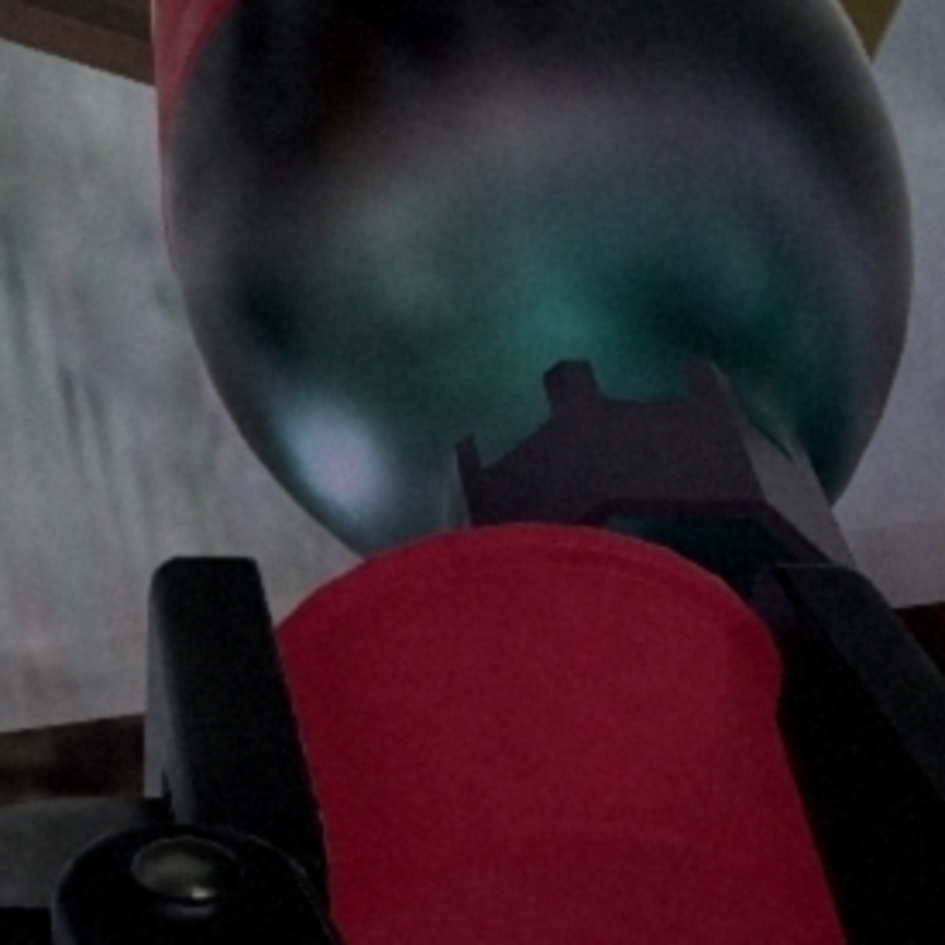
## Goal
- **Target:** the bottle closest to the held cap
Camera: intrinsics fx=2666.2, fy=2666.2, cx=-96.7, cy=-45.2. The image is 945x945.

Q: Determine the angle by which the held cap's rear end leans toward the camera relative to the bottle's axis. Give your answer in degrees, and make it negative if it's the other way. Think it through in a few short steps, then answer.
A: If it were straight, the held cap would be seen about 39° from end-on
It's seen about 48° from end-on
Its rear end leans 48 - 39 = 9° away from the camera, so its leading end points toward the camera
Answer: -9
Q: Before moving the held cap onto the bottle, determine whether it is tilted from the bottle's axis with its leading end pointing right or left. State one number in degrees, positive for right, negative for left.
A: +2
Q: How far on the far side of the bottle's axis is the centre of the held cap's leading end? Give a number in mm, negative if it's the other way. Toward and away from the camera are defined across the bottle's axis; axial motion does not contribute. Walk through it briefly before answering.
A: Leading end at (507, 724), bottle at (670, 658)
Gap along the axis ≈ 13.7 mm
Pushed straight on, it lands at (474, 588)
Its miss has a component of 113.4 px toward the camera
Scale that way ≈ 12.9 px/mm
Offset = 113.4 / 12.9 = 8.8 mm
Answer: -8.8
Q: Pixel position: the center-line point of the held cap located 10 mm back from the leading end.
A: (534, 858)
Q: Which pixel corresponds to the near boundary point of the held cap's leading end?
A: (442, 527)
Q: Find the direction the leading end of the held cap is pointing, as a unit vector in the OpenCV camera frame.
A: [0.04, -0.51, 0.86]
